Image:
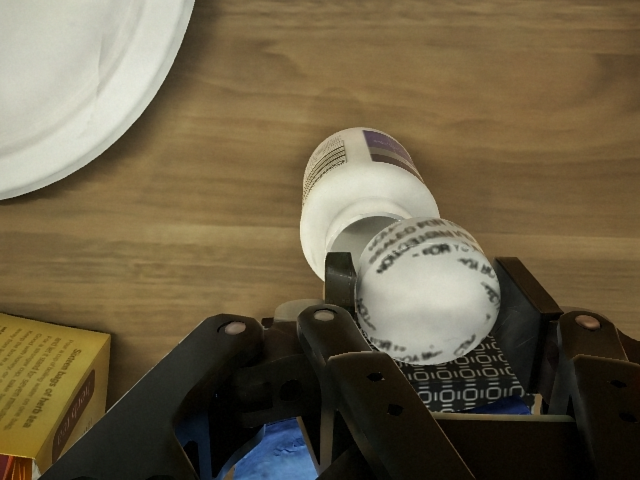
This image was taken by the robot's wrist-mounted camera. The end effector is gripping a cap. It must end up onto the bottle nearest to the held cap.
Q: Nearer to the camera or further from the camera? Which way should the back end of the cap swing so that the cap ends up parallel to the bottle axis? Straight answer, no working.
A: nearer
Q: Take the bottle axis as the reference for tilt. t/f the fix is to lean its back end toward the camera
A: true
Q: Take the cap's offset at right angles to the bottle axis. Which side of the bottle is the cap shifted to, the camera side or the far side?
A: The far side, 6.7 mm.
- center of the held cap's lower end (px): (420, 275)
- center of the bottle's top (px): (376, 261)
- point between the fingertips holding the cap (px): (418, 281)
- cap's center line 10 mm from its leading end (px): (426, 292)
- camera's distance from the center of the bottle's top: 17.2 cm
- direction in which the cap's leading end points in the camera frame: [0.00, -0.43, 0.90]
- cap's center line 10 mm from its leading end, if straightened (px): (426, 291)
